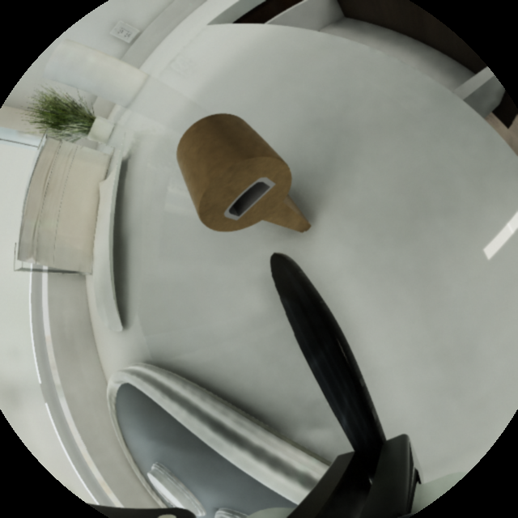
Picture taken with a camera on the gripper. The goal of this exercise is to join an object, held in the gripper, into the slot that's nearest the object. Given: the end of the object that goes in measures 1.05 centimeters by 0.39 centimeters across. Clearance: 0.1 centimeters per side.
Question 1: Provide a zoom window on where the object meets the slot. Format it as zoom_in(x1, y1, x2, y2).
zoom_in(170, 130, 420, 380)
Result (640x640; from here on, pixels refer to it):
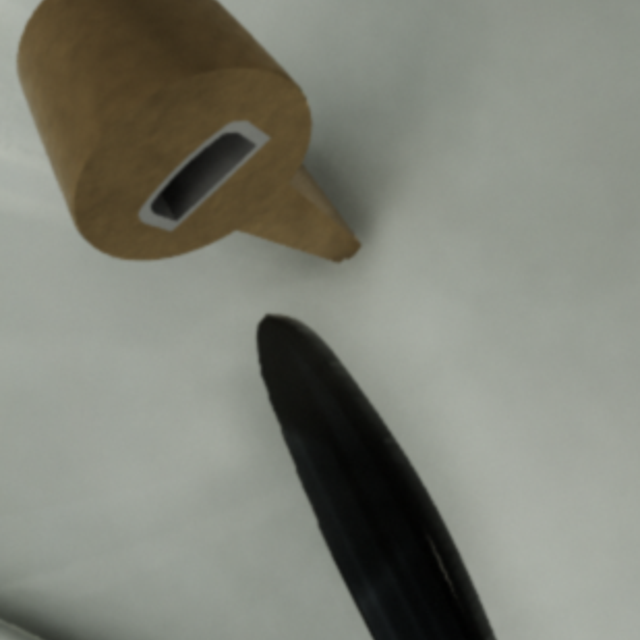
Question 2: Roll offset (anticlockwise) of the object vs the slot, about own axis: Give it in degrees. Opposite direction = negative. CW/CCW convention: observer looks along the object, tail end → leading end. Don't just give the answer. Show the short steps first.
Across its leading end, its midline runs from (256,327) to (278,307)
Matched to the slot, that would run from (254,327) to (280,307)
So it's rolled about 10° anticlockwise
Answer: 10
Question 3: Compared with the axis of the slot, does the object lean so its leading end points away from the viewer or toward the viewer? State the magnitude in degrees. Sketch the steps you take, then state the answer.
Leading end at (267,317)
30 mm back along its center line: (392,551)
If it were straight, that would be at (397,547)
The difference has a component of 1.1 px toward the viewer
At about 1.35 px/mm, that's 1.1 / 1.35 = 0.8 mm
Its tail end leans asin(0.8 / 30) = 2° that way, so its leading end points away from the viewer
Answer: 2 deg away
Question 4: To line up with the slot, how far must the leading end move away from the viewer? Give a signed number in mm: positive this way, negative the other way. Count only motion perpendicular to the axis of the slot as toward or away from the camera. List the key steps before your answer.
Leading end at (267,317), slot at (200,176)
Gap along the axis ≈ 11.8 mm
Pushed straight in, it lands at (222,241)
Its miss has a component of 67.1 px away from the viewer
Scale that way ≈ 4.71 px/mm
Offset = 67.1 / 4.71 = 14.2 mm
Answer: -14.2
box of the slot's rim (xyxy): [151, 132, 257, 220]
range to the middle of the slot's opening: 5.5 cm
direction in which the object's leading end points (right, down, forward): [-0.42, -0.82, 0.38]
